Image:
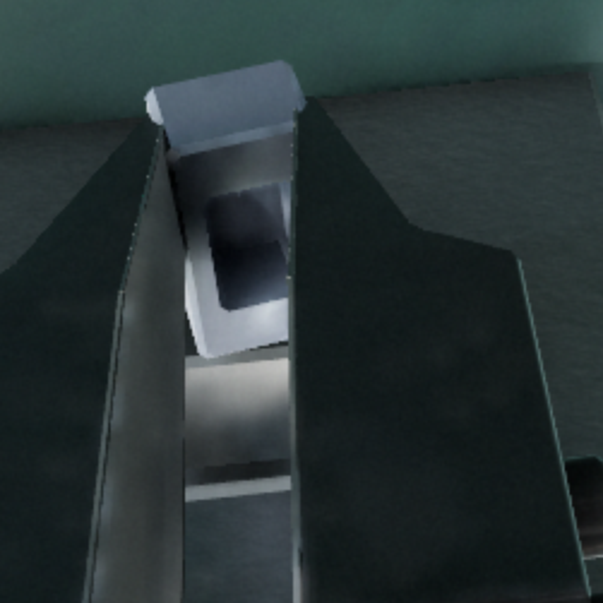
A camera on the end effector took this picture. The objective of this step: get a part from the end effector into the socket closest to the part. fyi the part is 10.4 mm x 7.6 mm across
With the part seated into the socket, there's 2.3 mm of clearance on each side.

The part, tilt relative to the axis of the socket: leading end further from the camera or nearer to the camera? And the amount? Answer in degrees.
nearer, 1°
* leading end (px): (260,314)
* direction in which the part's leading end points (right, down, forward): [0.06, 0.77, 0.63]
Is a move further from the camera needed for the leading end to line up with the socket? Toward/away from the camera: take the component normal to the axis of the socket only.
no
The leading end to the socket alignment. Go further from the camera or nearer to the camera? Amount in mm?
nearer, 1.6 mm
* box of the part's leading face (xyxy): [182, 266, 340, 365]
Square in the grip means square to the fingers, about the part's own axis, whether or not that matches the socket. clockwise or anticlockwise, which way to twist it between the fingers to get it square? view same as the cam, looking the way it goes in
clockwise
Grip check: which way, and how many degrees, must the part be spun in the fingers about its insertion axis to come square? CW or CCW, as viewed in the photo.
CW 11°
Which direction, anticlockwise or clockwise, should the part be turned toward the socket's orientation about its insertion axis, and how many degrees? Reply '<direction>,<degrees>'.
clockwise,11
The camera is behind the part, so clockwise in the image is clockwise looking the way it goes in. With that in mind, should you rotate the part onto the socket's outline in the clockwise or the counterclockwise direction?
Rotate it in the clockwise direction.
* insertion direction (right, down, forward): [0.06, 0.76, 0.65]
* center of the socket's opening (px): (247,419)
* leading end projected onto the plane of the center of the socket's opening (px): (273,399)
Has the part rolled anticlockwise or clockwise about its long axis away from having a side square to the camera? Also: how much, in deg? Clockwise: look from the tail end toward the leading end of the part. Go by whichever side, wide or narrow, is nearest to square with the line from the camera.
anticlockwise, 7°
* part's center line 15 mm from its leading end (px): (236,157)
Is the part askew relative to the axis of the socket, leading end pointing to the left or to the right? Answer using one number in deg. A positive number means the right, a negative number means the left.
0
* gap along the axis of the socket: 9.3 mm
